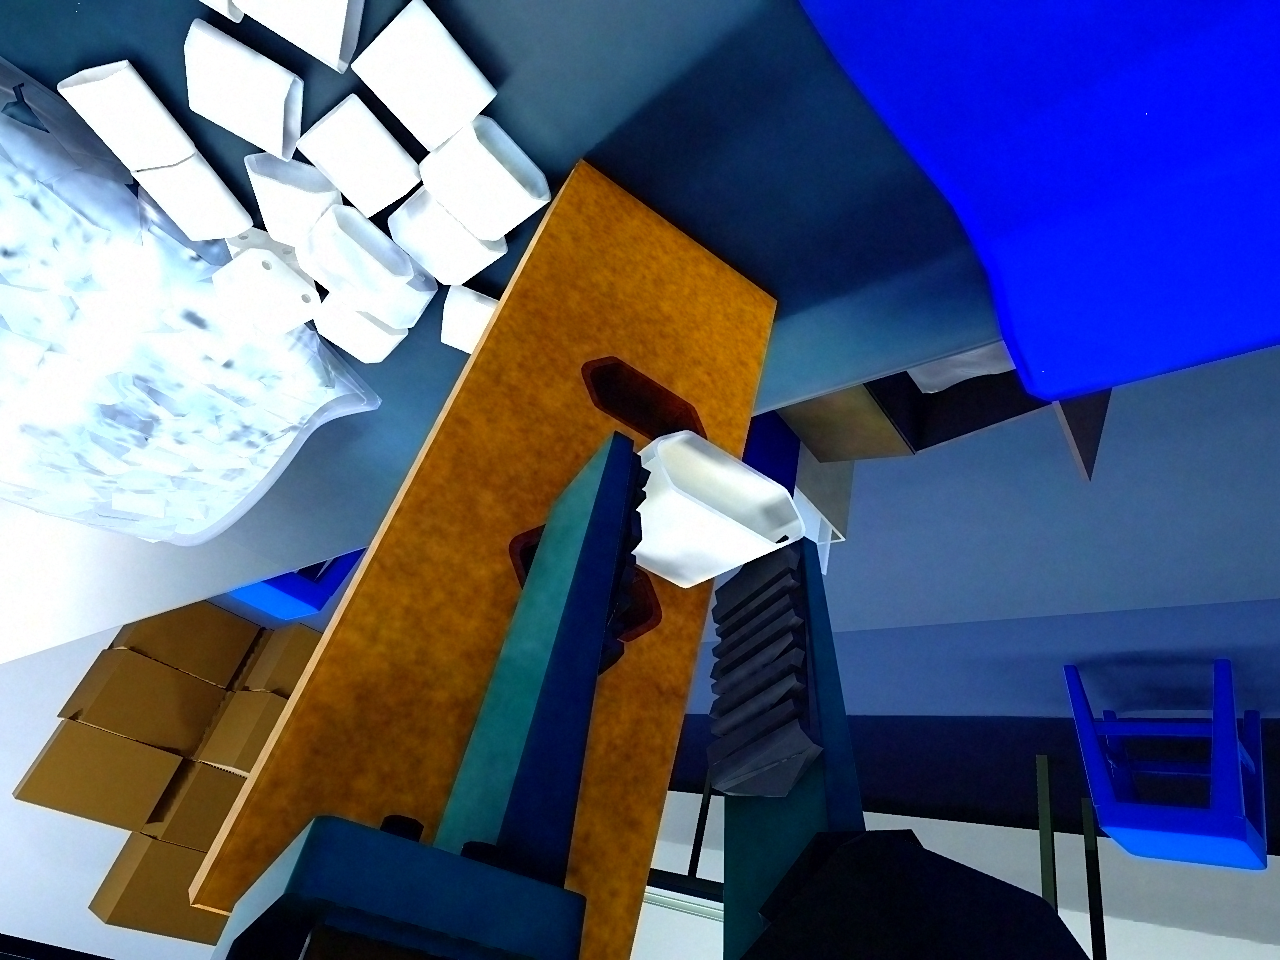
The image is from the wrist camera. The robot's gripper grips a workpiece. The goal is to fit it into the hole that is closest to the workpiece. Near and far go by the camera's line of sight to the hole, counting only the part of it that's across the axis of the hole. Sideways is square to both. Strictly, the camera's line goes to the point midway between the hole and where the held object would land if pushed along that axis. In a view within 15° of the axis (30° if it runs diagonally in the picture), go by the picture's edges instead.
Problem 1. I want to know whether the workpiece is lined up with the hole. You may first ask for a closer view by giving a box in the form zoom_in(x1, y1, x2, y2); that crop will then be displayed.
zoom_in(400, 360, 770, 730)
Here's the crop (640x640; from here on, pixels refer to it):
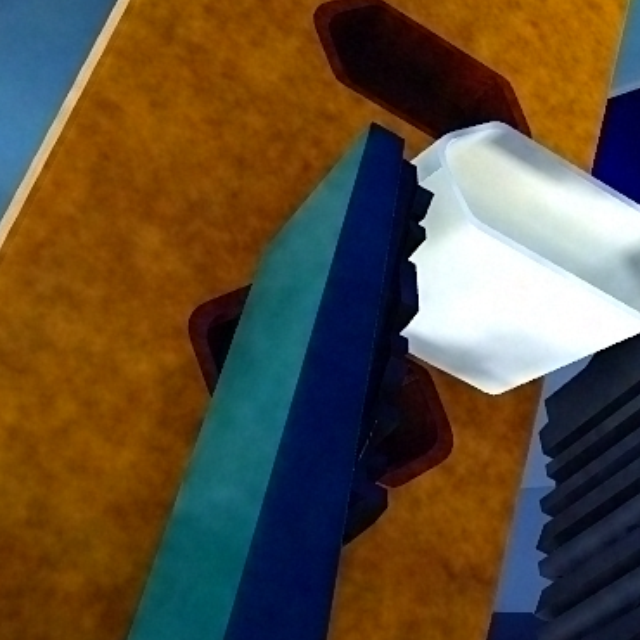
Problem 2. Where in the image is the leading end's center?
[426, 310]
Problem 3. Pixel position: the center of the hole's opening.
[326, 384]
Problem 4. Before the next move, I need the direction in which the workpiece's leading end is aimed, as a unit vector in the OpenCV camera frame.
[-0.50, 0.36, 0.78]
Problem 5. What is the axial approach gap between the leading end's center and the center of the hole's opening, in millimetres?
29.7 mm
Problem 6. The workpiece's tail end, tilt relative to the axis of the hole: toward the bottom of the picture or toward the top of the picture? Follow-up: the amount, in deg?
Up, 1°
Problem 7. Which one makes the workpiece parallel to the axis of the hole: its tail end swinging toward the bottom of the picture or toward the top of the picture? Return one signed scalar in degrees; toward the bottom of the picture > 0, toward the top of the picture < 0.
1
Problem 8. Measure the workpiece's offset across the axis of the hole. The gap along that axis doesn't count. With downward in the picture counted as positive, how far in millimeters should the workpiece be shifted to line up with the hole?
+2.5 mm
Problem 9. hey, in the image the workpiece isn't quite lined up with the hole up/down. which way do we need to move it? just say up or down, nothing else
down
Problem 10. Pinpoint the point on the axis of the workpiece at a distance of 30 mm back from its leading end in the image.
[568, 227]
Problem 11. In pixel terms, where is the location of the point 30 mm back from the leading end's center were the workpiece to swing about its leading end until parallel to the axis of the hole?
[570, 230]
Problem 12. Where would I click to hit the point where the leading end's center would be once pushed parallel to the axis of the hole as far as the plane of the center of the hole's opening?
[320, 368]
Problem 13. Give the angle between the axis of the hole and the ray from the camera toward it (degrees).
31°
